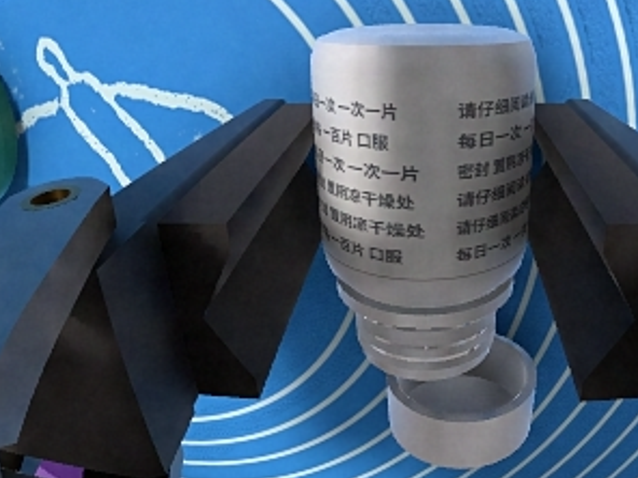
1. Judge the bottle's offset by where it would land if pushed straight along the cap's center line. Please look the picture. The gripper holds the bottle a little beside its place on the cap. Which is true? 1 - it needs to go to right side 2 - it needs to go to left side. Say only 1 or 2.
1

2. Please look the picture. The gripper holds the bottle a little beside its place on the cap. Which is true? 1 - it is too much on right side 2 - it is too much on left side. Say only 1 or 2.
2

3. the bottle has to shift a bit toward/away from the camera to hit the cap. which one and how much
away, 4.0 mm

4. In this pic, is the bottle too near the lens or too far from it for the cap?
Too near

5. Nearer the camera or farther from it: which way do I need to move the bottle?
Farther from it.
